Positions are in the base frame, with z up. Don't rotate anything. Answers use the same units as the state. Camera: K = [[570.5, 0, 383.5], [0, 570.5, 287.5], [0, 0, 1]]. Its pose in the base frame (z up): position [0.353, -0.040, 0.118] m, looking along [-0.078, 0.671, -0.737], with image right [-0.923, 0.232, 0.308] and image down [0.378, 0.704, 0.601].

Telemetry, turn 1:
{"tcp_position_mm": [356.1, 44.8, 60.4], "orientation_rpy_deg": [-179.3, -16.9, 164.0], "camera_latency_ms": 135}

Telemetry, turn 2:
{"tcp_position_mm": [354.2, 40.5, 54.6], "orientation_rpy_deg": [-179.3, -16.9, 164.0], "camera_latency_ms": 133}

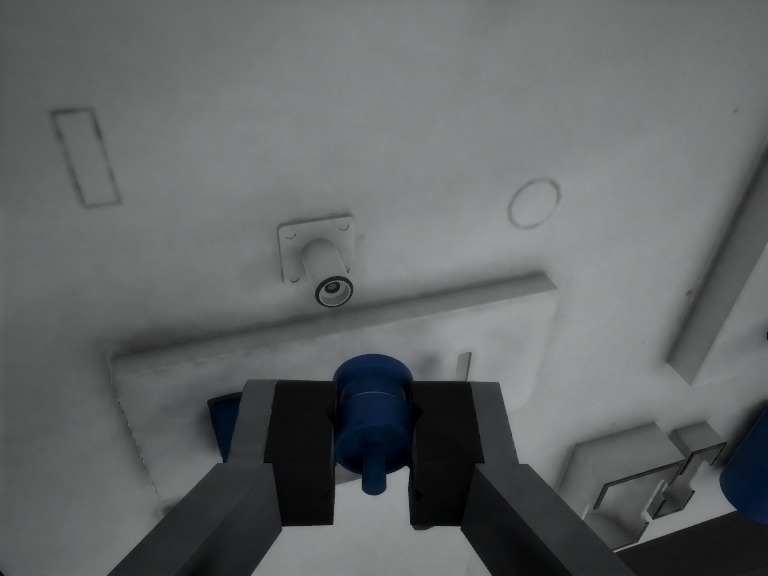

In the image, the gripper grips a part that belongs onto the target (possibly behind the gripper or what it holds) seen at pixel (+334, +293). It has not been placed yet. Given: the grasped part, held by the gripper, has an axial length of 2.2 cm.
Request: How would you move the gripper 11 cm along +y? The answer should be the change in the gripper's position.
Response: [0.0, 110.0, 0.0]
